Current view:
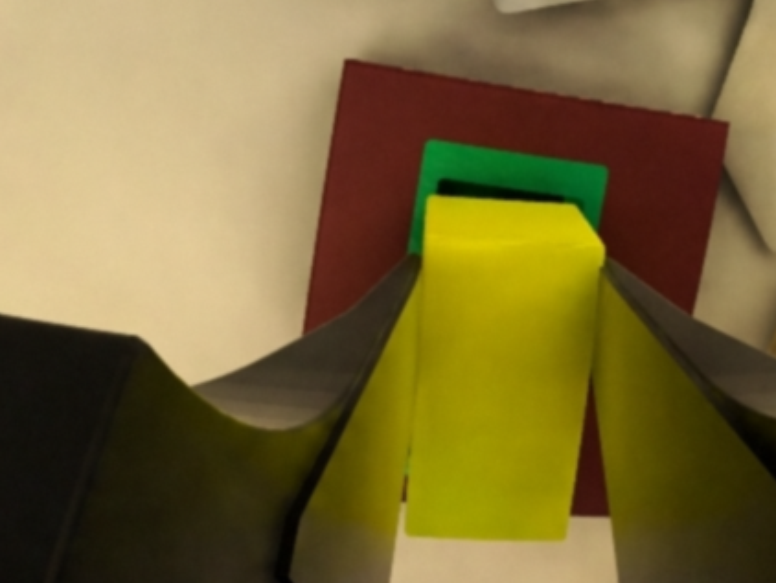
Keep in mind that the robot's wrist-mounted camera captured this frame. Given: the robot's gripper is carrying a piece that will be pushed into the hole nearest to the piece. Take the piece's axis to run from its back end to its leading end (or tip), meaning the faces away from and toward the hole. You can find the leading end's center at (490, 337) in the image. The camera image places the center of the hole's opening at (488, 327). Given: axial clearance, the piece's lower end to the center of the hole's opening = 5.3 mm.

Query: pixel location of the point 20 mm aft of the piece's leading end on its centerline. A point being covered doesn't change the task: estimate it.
(496, 378)
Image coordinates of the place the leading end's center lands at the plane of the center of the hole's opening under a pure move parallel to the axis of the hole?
(487, 329)
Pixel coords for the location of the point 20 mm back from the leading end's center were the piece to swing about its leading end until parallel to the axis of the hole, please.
(503, 373)
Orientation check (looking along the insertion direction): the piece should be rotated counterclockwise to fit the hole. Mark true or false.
False
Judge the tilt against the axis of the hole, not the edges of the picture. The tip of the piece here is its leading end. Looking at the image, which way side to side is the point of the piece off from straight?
Right
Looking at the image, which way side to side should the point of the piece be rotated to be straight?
Left
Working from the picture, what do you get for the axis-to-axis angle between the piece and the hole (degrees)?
5°
